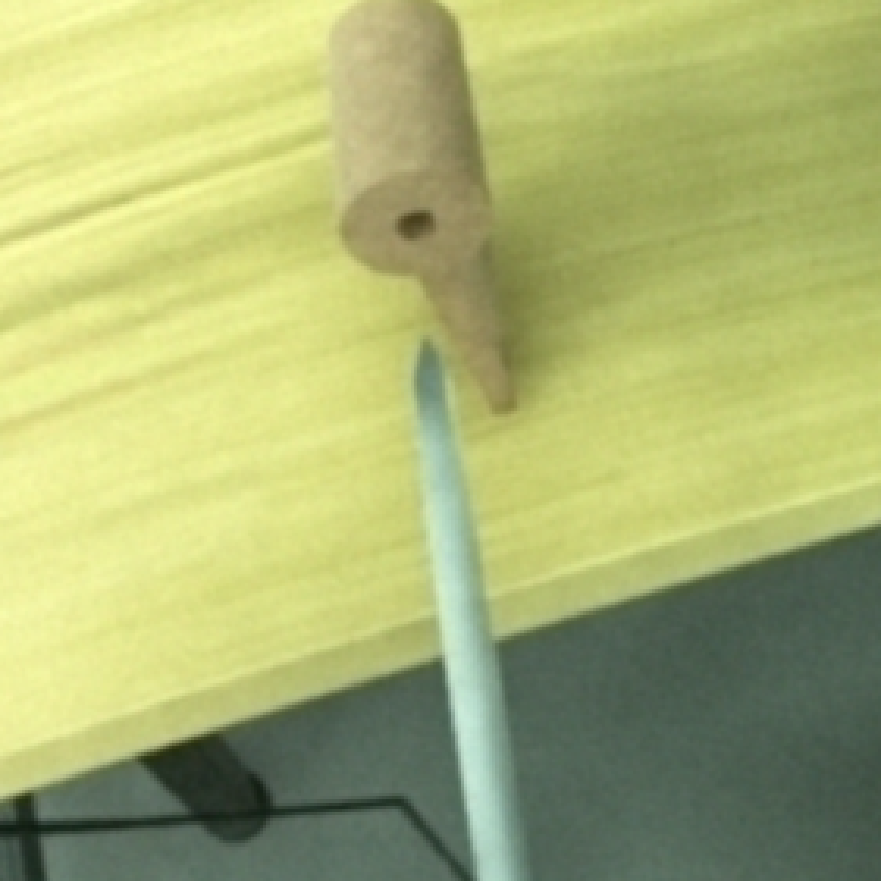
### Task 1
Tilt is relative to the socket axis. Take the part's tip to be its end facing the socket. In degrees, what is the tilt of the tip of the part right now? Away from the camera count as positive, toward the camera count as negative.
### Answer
-7°
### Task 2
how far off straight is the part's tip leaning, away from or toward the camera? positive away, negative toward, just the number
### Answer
-7°
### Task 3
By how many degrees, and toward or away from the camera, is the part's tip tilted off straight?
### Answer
7 degrees, toward the camera.
